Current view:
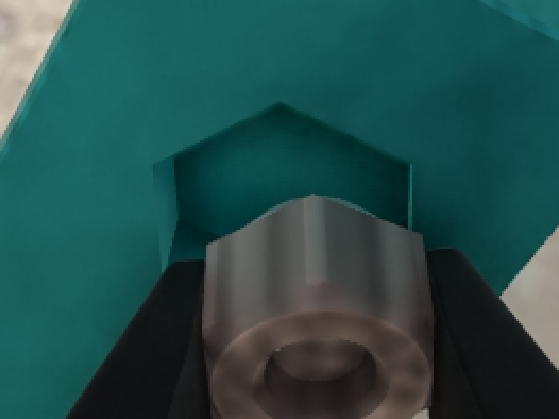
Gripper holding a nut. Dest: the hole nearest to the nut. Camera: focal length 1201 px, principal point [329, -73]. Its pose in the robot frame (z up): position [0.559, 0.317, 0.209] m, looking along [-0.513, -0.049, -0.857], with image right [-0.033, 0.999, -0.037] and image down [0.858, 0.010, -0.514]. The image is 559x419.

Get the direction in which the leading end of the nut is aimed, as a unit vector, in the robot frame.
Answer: [-0.88, -0.09, -0.47]

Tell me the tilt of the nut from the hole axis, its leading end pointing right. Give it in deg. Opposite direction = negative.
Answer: -5.6

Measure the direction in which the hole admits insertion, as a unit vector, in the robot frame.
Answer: [-0.85, 0.00, -0.53]

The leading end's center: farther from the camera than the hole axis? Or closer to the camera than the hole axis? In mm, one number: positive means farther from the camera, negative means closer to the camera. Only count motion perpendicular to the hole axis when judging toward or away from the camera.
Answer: 2

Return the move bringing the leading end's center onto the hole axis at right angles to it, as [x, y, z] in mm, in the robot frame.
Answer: [-1.0, -3.0, 1.6]

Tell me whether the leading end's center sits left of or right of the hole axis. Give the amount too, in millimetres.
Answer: Right, 3 mm

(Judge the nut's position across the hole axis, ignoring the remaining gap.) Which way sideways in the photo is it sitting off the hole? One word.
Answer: right

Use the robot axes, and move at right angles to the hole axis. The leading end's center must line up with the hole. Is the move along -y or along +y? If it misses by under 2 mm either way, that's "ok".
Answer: -y

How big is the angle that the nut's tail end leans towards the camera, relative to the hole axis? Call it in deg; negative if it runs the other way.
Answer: -3.8

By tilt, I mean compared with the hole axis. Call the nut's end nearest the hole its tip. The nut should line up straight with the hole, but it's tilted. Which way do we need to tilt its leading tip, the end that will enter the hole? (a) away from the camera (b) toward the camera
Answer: a

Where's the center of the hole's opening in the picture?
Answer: [283, 225]

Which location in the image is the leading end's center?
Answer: [314, 247]

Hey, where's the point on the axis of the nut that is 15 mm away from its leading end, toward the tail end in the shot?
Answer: [320, 379]

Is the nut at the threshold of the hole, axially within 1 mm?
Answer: Yes

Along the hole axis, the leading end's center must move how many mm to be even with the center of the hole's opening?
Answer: 1 mm

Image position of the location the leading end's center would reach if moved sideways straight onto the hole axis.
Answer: [283, 230]

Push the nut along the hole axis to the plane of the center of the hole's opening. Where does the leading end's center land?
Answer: [315, 241]
